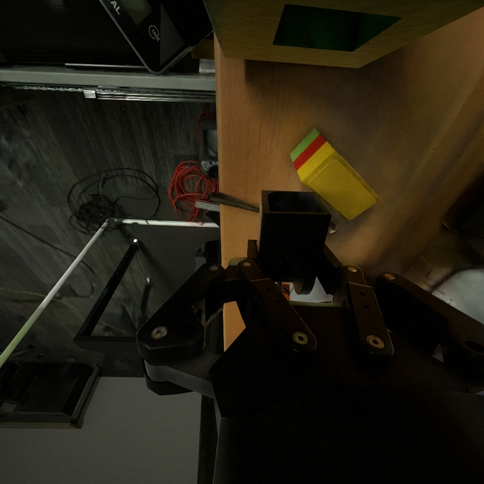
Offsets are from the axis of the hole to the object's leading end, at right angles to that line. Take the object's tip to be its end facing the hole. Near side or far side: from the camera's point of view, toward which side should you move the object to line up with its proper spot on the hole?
Near side
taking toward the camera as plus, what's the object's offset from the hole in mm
-14.3 mm
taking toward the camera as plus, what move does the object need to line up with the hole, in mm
+14.3 mm
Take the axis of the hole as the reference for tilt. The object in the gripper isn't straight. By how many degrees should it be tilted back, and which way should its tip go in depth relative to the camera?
3°, tip away from the camera
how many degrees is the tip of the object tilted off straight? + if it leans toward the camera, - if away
+3°
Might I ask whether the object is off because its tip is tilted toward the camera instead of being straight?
Yes
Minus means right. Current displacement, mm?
0.7 mm
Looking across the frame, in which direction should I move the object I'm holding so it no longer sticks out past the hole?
To the right.
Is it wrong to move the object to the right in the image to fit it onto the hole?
No
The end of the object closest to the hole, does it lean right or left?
It leans left.
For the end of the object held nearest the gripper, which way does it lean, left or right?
right
